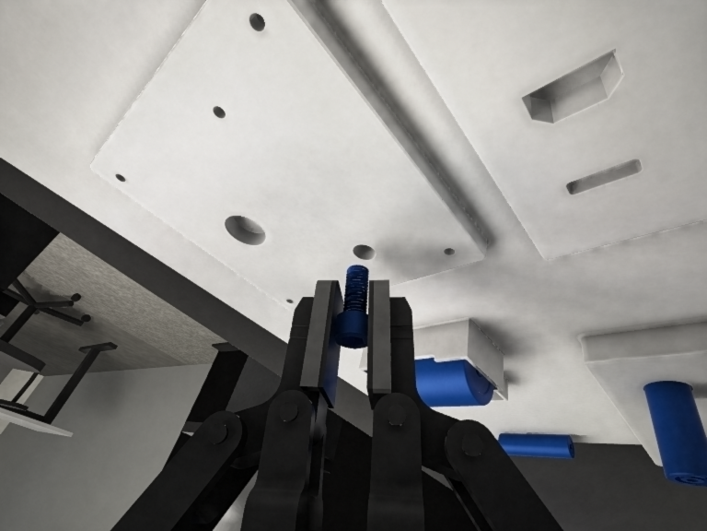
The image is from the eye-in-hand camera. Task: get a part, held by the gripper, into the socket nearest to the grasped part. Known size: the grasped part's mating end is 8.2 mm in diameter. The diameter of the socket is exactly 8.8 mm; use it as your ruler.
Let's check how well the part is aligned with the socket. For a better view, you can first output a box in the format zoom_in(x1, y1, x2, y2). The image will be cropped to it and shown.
zoom_in(260, 210, 420, 370)
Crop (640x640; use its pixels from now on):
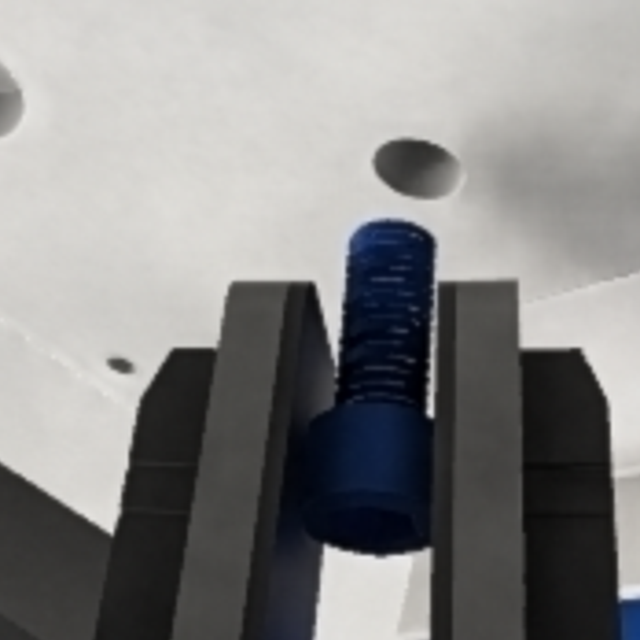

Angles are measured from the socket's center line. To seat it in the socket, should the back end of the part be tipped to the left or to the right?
left

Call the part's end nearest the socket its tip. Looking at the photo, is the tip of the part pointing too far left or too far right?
It's pointing too far left.

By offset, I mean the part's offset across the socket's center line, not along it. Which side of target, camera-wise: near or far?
Near.

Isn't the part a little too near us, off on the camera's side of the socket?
Yes
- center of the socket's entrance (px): (418, 170)
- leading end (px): (392, 241)
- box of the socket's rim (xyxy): [374, 140, 462, 199]
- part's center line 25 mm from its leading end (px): (375, 487)
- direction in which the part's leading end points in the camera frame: [0.07, -0.81, 0.59]
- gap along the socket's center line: 10 mm
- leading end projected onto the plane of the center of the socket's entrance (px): (415, 158)
